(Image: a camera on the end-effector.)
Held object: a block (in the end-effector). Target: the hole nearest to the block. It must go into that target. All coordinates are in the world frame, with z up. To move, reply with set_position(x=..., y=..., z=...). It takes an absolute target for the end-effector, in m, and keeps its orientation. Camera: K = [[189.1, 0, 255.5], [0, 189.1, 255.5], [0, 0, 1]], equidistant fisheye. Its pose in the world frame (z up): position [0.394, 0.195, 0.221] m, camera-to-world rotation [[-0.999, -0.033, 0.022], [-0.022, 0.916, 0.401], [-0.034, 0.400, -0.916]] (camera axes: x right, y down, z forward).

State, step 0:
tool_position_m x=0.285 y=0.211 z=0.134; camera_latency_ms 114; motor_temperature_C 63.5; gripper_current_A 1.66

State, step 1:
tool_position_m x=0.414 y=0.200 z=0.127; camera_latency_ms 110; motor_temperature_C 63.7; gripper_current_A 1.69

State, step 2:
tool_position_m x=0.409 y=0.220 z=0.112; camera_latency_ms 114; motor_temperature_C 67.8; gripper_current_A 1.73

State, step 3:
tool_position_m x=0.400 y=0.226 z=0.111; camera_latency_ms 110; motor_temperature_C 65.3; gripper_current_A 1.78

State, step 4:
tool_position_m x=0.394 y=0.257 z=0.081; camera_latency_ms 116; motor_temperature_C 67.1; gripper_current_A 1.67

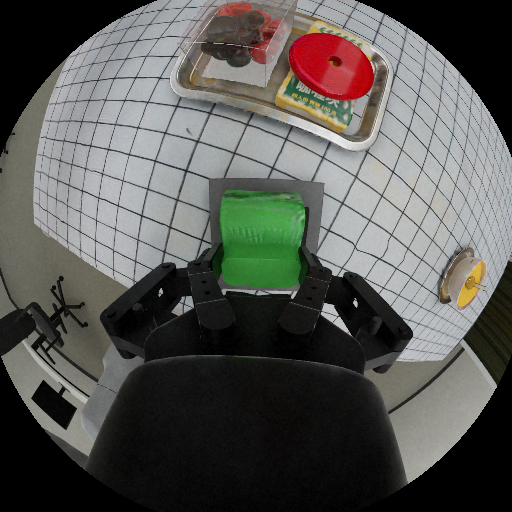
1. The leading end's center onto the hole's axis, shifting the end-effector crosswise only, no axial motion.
set_position(x=0.380, y=0.275, z=0.081)
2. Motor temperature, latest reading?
67.1 C
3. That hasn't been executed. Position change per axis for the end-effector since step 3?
x=-0.006 y=0.031 z=-0.030
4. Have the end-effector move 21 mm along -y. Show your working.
Now at x=0.394 y=0.257 z=0.081
Move by x=0.000 y=-0.021 z=0.000
x: 0.394 + 0.000 = 0.394
y: 0.257 - 0.021 = 0.236
z: 0.081 + 0.000 = 0.081
Answer: set_position(x=0.394, y=0.236, z=0.081)
